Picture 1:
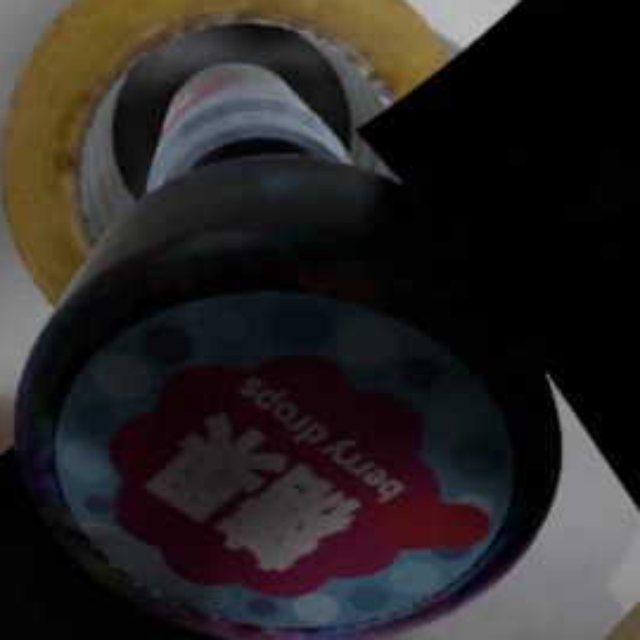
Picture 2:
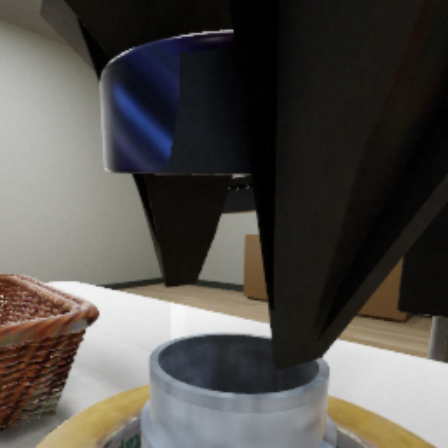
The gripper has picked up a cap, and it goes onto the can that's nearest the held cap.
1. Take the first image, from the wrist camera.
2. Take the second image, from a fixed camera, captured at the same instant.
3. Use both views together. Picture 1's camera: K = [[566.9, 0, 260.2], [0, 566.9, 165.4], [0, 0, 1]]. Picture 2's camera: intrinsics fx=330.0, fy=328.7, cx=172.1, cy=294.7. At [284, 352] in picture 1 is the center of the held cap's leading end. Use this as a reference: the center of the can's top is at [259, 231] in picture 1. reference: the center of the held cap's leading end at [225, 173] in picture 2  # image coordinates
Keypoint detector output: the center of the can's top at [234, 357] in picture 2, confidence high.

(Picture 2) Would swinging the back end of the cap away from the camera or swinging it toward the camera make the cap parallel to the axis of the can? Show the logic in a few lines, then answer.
If it were straight, the cap would be seen about 100° from end-on
It's seen about 89° from end-on
Its back end leans 100 - 89 = 11° toward the camera, so its leading end points away from the camera
Answer: Away
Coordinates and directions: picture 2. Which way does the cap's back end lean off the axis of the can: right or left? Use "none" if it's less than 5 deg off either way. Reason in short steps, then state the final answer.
Leading end at [225, 173]
10 mm back along its center line: [228, 119]
If it were straight, that would be at [225, 121]
The difference has a component of 2.4 px right
At about 5.06 px/mm, that's 2.4 / 5.06 = 0.5 mm
Its back end leans asin(0.5 / 10) = 3° that way, so its leading end points left
Answer: none
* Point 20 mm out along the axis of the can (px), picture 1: [272, 284]
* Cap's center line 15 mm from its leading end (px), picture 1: [279, 462]
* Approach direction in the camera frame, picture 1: [-0.10, -0.30, 0.95]
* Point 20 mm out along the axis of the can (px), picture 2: [236, 271]
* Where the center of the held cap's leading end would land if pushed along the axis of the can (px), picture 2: [222, 357]
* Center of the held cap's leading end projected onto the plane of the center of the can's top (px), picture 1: [253, 217]
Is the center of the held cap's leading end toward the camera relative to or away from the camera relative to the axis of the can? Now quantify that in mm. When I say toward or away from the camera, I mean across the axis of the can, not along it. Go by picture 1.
Toward, 2.9 mm
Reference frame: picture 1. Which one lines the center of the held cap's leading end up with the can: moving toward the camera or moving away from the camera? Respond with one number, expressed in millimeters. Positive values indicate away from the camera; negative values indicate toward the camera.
2.9
